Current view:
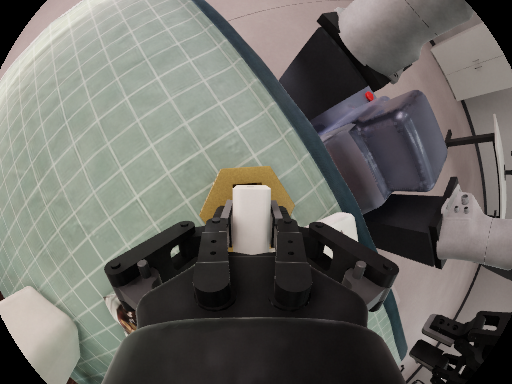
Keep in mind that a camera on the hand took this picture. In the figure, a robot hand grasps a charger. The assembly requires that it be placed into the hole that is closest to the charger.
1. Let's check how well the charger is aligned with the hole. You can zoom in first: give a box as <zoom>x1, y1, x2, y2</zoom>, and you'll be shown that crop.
<zoom>210, 160, 310, 260</zoom>
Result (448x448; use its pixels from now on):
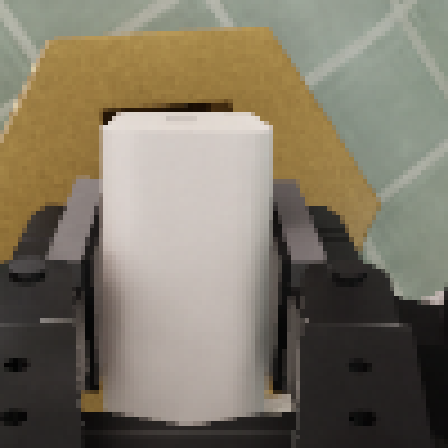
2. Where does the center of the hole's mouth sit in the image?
[176, 226]
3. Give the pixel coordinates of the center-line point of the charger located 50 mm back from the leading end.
[185, 298]
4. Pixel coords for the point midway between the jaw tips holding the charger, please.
[186, 244]
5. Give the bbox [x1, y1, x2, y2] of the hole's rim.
[100, 100, 248, 351]
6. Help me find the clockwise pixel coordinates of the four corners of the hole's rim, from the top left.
[100, 109], [231, 100], [248, 335], [121, 351]
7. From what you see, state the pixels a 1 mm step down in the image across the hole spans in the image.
4.7
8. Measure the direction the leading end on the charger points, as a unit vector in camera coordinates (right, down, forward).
[-0.02, -0.09, 1.00]
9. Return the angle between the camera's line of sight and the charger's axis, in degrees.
11°
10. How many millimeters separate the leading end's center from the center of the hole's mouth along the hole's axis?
Unclear when looking along the axis: probably 0 to 14 mm. A side view would settle it.
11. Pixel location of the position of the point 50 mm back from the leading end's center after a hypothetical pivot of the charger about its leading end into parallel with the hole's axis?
[256, 275]
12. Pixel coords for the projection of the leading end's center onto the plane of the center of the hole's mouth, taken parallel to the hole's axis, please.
[176, 227]
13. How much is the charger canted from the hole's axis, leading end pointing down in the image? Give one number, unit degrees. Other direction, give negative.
-4
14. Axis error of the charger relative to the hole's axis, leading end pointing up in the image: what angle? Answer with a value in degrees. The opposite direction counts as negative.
+4
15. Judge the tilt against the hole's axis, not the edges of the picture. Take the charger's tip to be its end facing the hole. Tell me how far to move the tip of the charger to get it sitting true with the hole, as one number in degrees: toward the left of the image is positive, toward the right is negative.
12°
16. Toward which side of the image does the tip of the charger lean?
Right
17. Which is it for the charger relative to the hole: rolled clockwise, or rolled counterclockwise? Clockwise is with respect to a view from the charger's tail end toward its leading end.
clockwise
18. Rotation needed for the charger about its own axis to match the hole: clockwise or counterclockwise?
counterclockwise
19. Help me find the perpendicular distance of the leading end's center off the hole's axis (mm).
0 mm
